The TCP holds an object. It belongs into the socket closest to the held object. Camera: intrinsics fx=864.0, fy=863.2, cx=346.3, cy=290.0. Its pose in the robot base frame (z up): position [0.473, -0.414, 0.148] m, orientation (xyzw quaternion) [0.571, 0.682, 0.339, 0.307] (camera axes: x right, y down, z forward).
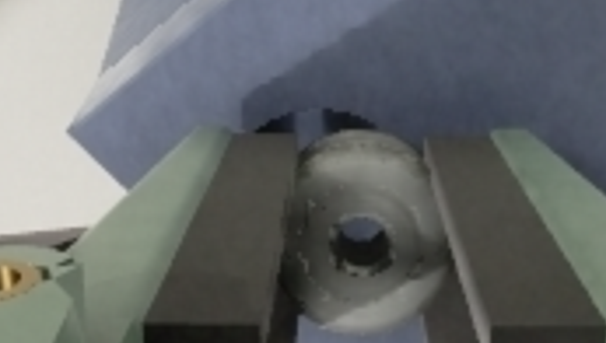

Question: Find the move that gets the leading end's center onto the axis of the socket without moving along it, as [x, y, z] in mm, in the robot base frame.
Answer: [1.0, -4.9, 0.4]
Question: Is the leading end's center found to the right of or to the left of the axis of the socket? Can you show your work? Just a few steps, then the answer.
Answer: Leading end at (360, 217), socket at (319, 202)
Gap along the axis ≈ 4.5 mm
Pushed straight in, it lands at (359, 200)
Its miss has a component of 39.3 px to the right
Scale that way ≈ 7.82 px/mm
Offset = 39.3 / 7.82 = 5.0 mm
So: Right
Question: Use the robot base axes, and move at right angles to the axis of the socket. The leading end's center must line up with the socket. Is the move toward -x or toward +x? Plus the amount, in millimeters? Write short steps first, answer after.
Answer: Move to the right ≈ -5.0 mm, along [-0.18, 0.98, -0.07]
Move further from the camera ≈ 0.1 mm, along [0.92, 0.19, 0.35]
x: -5.0 × -0.18 + 0.1 × 0.92 = 1.0 mm
So: +x, 1.0 mm
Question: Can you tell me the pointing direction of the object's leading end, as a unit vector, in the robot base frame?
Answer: [0.57, 0.07, -0.82]
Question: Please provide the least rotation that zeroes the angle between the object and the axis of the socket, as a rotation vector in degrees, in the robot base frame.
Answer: [-4, 14, -1]
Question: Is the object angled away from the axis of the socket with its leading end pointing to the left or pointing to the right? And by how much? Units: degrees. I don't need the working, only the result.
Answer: Right, 1°
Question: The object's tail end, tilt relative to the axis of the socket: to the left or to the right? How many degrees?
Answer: Left, 1°
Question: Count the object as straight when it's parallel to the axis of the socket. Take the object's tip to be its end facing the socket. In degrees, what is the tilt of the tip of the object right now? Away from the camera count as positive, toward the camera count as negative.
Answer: +14°
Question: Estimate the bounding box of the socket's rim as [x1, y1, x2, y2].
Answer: [221, 109, 417, 284]
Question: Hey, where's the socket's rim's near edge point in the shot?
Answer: (314, 109)
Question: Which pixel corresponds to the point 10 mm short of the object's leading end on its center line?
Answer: (361, 240)
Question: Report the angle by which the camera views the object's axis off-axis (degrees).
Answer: 15°
